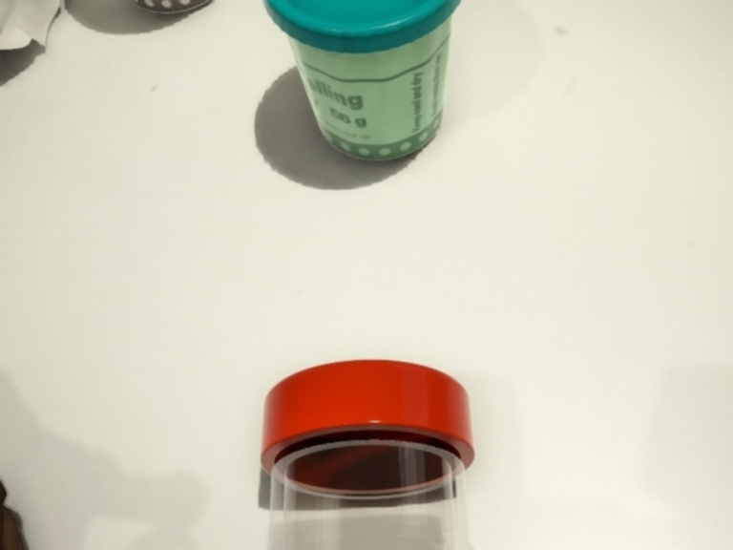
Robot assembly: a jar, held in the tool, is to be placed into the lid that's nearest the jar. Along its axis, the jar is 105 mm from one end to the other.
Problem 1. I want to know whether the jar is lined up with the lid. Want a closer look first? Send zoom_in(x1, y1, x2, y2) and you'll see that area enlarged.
zoom_in(240, 230, 560, 550)
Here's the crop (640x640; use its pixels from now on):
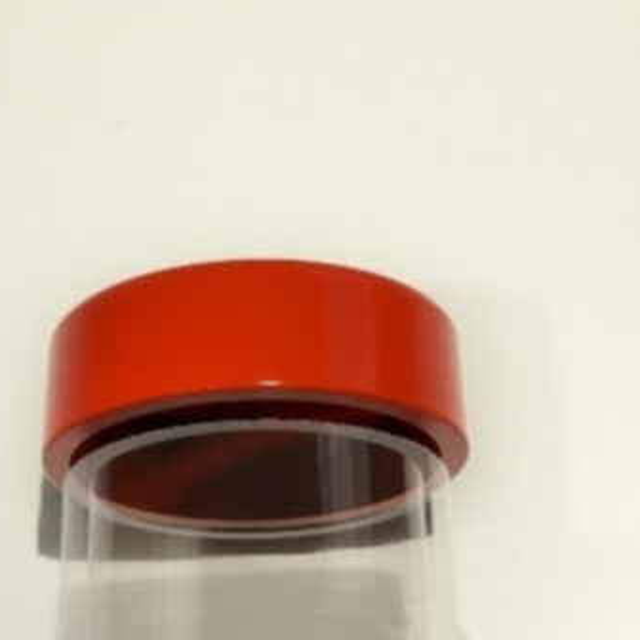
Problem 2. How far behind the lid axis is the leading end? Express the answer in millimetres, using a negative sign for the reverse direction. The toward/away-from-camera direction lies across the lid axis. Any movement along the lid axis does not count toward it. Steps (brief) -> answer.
Leading end at x=256, y=482, lid at x=255, y=463
Gap along the axis ≈ 3.9 mm
Pushed straight in, it lands at x=255, y=445
Its miss has a component of 18.7 px toward the viewer
Scale that way ≈ 3.15 px/mm
Offset = 18.7 / 3.15 = 5.9 mm
So: -5.9
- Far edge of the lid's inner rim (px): x=256, y=518
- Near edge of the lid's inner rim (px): x=254, y=398
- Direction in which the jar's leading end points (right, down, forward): [-0.02, -0.87, 0.50]
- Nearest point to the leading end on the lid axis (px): x=256, y=500
